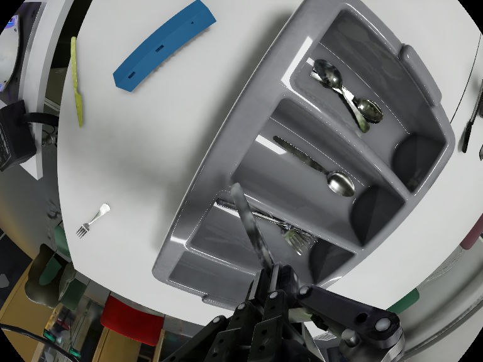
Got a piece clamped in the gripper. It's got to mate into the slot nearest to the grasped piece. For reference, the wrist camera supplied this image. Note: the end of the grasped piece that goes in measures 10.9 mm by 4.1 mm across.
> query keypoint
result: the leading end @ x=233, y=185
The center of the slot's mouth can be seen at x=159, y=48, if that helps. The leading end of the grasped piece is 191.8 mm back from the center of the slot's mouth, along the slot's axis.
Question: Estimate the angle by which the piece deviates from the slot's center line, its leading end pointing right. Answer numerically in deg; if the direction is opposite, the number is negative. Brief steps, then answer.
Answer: Leading end at x=233, y=185
50 mm back along its center line: x=257, y=237
If it were straight, that would be at x=261, y=234
The difference has a component of 4.9 px left
At about 1.19 px/mm, that's 4.9 / 1.19 = 4.1 mm
Its tail end leans asin(4.1 / 50) = 5° that way, so its leading end points right
=> 5
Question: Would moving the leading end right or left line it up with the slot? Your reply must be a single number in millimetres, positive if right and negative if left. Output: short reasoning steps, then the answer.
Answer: Leading end at x=233, y=185, slot at x=159, y=48
Gap along the axis ≈ 191.8 mm
Pushed straight in, it lands at x=159, y=48
Its miss has a component of 0.4 px right
Scale that way ≈ 0.81 px/mm
Offset = 0.4 / 0.81 = 0.5 mm
=> -0.5
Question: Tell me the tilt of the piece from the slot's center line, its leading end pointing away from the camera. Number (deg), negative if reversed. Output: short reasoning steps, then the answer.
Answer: If it were straight, the piece would be seen about 86° from end-on
It's seen about 66° from end-on
Its tail end leans 86 - 66 = 20° towards the camera, so its leading end points away from the camera
=> 20
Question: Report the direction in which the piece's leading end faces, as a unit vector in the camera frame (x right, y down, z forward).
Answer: [-0.39, -0.83, 0.41]
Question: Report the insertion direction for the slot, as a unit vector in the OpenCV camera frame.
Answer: [-0.49, -0.87, 0.07]
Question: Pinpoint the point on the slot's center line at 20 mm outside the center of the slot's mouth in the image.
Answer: x=164, y=57
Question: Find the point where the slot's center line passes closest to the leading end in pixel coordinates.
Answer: x=233, y=185
